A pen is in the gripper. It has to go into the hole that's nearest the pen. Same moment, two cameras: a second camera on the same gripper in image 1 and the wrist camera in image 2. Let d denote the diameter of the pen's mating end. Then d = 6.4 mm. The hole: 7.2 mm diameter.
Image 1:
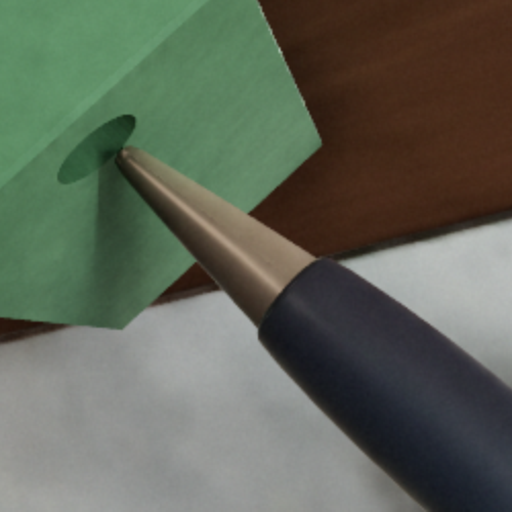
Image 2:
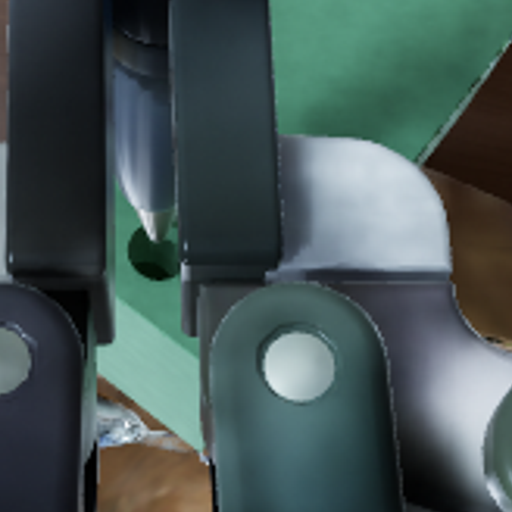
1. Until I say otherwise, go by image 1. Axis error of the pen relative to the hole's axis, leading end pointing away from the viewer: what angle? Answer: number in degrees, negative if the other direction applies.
2
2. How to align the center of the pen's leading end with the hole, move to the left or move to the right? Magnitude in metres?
0.0011 m left
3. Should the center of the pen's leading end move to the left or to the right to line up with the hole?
Left
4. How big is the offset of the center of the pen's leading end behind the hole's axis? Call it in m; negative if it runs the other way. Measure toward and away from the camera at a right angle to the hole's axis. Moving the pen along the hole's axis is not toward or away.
0.0011
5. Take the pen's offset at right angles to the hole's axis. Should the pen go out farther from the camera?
No
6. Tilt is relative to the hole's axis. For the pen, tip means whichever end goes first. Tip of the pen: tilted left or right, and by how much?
Left by 6°
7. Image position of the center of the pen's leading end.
(120, 151)
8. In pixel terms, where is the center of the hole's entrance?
(97, 149)
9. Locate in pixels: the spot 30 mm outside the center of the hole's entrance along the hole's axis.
(378, 454)
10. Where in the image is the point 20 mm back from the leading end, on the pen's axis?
(322, 328)
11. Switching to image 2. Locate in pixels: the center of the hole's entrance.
(158, 251)
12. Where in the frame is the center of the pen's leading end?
(158, 236)
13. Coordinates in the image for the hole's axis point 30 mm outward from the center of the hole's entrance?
(187, 162)
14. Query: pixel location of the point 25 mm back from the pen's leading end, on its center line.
(158, 152)
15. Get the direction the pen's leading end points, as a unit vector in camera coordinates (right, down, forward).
[0.10, 0.41, 0.90]
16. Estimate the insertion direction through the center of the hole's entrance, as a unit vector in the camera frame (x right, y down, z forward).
[0.00, 0.38, 0.93]
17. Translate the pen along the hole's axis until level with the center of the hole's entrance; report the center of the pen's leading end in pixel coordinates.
(157, 238)
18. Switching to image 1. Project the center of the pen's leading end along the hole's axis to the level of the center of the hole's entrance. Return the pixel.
(112, 143)
